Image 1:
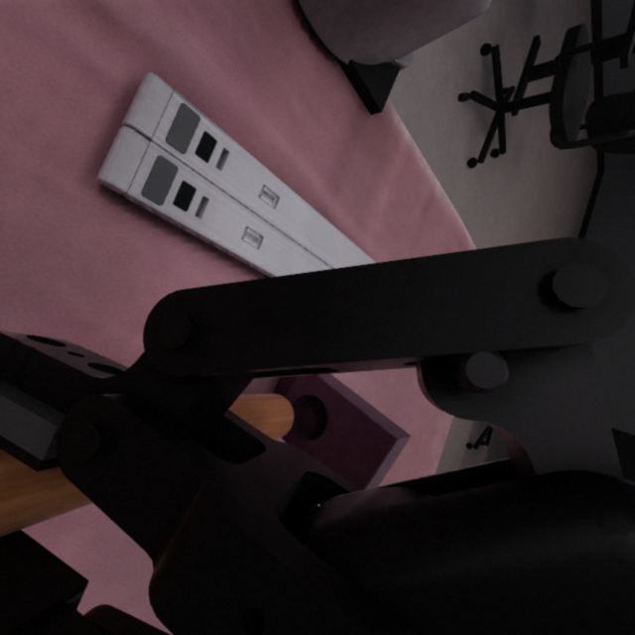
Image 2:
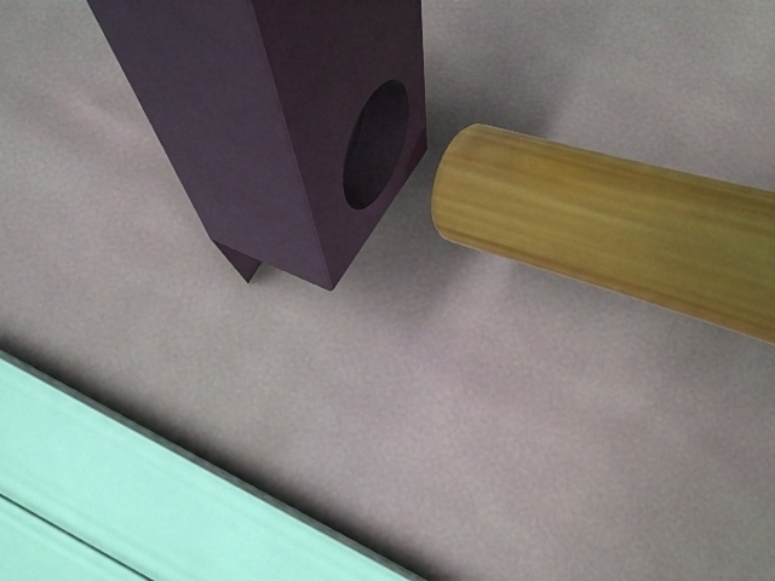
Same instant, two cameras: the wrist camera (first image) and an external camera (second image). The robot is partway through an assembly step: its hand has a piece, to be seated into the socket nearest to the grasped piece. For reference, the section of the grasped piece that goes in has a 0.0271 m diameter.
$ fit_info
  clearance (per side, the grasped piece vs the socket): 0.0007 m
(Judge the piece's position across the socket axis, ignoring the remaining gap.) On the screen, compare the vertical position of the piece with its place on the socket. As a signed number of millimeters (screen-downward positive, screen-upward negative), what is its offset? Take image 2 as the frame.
+1 mm
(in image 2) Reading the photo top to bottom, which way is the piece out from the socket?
Toward the bottom
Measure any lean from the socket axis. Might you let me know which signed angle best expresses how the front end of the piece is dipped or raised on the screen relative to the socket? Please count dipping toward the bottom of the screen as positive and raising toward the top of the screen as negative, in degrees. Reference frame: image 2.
+4°
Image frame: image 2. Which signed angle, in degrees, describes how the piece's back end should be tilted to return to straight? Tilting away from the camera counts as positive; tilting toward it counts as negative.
+12°
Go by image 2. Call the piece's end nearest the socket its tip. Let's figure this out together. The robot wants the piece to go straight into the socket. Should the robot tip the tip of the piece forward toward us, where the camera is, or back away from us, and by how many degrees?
Forward toward us, 12 degrees.
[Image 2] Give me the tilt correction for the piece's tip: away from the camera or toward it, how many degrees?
Toward the camera, 12°
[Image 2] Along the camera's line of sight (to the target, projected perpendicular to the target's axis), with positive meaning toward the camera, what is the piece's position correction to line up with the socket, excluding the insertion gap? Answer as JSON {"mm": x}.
{"mm": 15}
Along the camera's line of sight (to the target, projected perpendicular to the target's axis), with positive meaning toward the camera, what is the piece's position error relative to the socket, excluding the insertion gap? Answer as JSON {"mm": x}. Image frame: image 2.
{"mm": -15}
